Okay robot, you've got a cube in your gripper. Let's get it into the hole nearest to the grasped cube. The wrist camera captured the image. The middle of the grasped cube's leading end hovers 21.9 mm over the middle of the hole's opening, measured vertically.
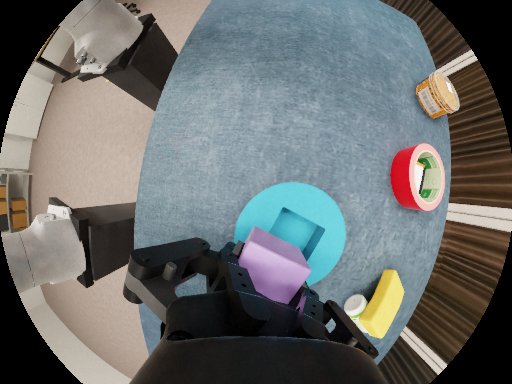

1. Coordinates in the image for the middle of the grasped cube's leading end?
(264, 259)
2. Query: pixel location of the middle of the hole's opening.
(292, 241)
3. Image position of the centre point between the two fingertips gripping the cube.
(264, 266)
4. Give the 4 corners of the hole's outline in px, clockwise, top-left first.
(283, 206), (326, 229), (300, 272), (257, 252)
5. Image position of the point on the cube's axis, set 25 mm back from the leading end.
(264, 270)
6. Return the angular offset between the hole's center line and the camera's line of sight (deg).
19
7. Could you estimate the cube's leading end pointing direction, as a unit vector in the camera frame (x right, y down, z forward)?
[0.05, -0.02, 1.00]
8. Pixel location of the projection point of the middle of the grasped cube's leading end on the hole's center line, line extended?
(295, 247)
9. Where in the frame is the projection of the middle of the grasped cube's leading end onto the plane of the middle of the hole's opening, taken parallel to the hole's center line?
(264, 251)
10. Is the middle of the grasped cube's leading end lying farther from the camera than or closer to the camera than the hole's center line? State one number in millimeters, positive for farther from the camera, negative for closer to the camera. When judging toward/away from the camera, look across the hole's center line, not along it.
5.1
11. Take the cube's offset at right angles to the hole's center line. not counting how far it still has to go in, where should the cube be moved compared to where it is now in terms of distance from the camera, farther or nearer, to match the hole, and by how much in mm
nearer, 5.1 mm
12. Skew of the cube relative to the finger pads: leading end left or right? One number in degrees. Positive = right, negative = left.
0
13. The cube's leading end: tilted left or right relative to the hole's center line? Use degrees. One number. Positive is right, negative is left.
0
